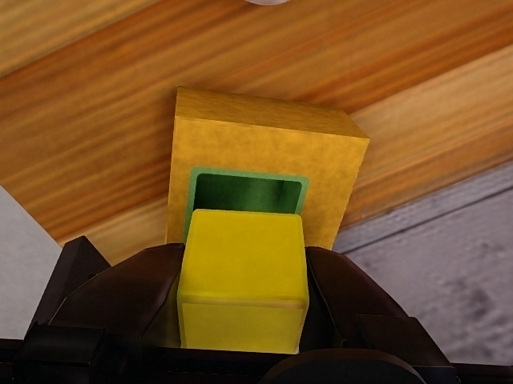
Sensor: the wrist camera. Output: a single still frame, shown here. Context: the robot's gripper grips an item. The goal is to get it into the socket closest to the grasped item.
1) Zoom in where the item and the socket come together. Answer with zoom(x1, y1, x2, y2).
zoom(70, 104, 350, 384)
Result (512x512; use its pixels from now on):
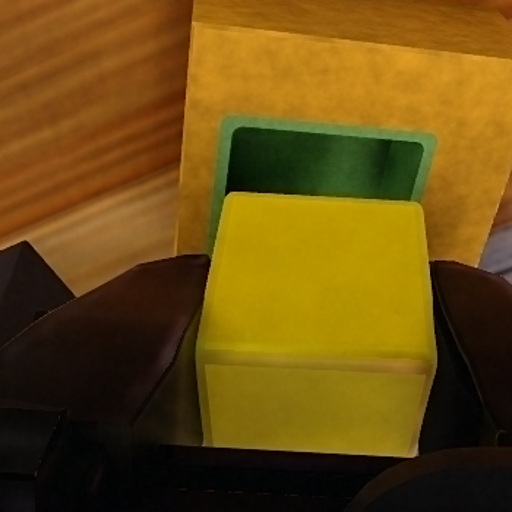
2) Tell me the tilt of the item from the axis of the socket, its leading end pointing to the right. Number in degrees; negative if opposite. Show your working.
Leading end at (320, 255)
20 mm back along its center line: (315, 359)
If it were straight, that would be at (337, 345)
The difference has a component of 24.4 px to the left
At about 7.06 px/mm, that's 24.4 / 7.06 = 3.5 mm
Its back end leans asin(3.5 / 20) = 10° that way, so its leading end points to the right
Final answer: 10
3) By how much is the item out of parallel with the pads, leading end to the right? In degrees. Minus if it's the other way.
0
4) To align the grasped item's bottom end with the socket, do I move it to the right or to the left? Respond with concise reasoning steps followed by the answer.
Leading end at (320, 255), socket at (317, 212)
Gap along the axis ≈ 9.2 mm
Pushed straight in, it lands at (314, 222)
Its miss has a component of 4.2 px to the left
Scale that way ≈ 5.72 px/mm
Offset = 4.2 / 5.72 = 0.7 mm
Final answer: Right
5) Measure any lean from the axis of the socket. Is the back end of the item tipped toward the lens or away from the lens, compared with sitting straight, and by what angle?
Away from the lens, 7°
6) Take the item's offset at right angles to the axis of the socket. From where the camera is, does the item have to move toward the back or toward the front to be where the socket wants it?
front
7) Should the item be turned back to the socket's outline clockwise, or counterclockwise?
clockwise
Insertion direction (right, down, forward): [-0.14, -0.52, 0.84]
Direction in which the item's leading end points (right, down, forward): [0.02, -0.64, 0.77]
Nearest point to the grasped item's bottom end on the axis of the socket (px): (323, 245)
